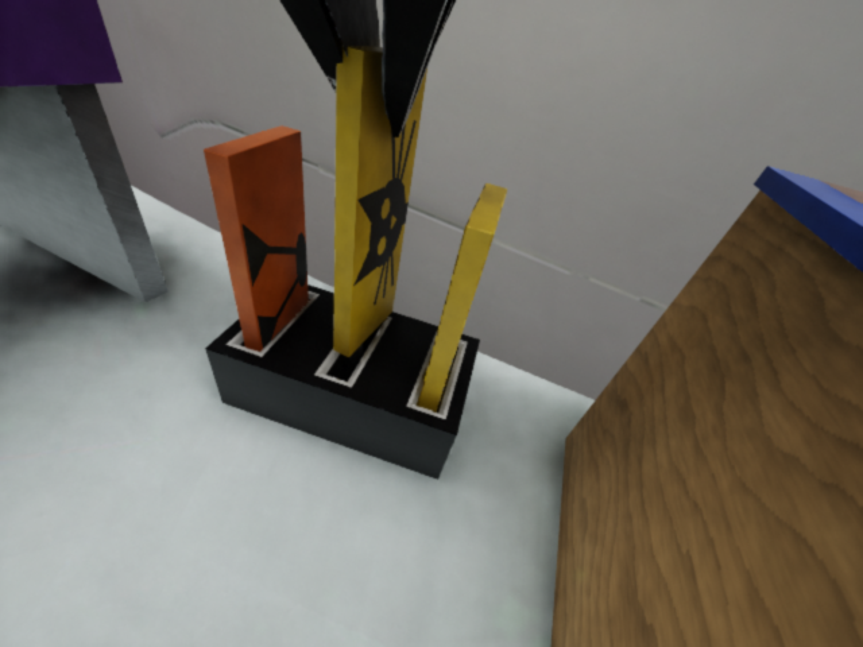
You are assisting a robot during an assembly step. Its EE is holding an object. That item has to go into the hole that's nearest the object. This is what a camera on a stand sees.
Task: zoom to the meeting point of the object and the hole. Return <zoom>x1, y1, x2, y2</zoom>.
<zoom>40, 0, 510, 470</zoom>
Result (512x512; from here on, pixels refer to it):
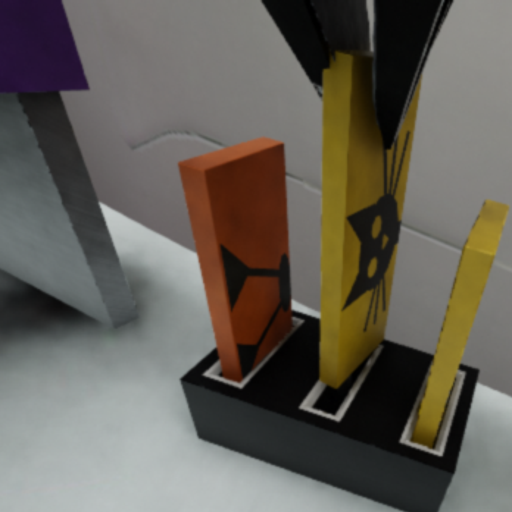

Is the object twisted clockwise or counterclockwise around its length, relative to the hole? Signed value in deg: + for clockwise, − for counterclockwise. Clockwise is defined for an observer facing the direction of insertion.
9

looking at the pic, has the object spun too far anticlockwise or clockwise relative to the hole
clockwise

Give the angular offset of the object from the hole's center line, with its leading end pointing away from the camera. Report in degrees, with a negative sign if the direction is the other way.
-1

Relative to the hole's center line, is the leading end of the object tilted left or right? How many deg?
0°

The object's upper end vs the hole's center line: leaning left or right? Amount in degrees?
0°

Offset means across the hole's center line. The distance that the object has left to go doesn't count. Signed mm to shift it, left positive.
3 mm

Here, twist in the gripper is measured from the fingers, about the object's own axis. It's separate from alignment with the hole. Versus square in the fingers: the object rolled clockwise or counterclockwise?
Clockwise

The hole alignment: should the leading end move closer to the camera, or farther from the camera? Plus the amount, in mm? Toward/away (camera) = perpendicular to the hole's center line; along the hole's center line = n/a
Closer, 8 mm

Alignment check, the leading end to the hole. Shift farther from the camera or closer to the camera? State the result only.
Closer
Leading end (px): [354, 358]
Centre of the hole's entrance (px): [345, 373]
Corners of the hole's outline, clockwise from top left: [353, 339], [377, 347], [337, 415], [306, 405]
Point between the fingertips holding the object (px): [373, 138]
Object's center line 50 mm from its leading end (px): [365, 231]
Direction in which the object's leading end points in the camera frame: [-0.18, 0.76, 0.63]

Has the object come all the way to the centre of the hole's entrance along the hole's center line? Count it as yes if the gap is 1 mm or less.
Yes
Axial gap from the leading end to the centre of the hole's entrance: 1 mm
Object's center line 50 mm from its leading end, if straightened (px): [365, 232]
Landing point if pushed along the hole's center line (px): [354, 359]
